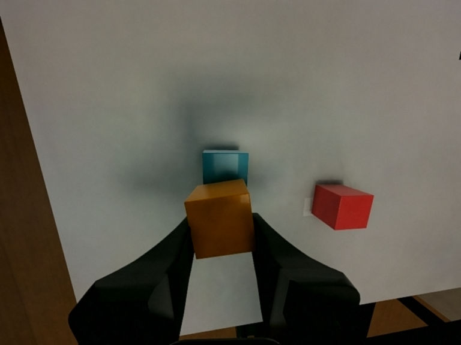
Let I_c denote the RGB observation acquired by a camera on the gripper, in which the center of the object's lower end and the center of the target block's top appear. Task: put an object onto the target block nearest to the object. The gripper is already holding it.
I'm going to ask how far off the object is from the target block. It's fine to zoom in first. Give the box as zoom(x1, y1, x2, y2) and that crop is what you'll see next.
zoom(130, 130, 300, 300)
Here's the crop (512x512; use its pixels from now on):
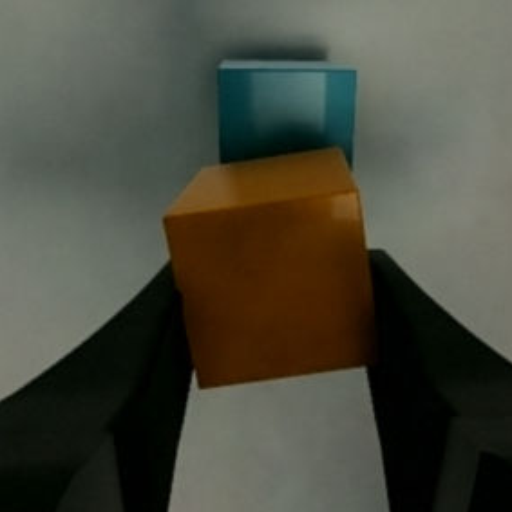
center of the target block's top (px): (287, 137)
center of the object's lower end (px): (281, 221)
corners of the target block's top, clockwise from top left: (216, 67), (358, 69), (352, 199), (219, 204)
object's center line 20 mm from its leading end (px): (278, 252)
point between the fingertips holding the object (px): (283, 272)
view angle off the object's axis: 21.8°
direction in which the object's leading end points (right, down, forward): [-0.01, -0.17, 0.98]
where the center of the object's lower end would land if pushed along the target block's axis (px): (279, 213)
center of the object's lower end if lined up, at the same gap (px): (290, 142)

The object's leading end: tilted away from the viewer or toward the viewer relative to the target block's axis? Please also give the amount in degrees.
away, 4.1°

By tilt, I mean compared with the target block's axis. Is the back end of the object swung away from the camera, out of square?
No

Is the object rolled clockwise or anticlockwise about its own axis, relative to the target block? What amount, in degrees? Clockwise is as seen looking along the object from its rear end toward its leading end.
anticlockwise, 9.4°

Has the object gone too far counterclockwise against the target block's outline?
Yes

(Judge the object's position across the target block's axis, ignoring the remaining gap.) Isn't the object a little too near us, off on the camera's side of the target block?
No

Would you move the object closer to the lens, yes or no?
Yes

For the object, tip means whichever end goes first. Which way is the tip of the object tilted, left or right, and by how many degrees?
Right, 6.5 degrees

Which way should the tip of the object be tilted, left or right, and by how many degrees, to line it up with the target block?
Left, 6.5 degrees

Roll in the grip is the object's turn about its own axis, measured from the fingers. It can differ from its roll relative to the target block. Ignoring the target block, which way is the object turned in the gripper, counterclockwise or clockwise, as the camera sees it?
It's turned counterclockwise in the gripper.

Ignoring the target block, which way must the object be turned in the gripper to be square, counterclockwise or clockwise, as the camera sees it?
It must be turned clockwise in the gripper.
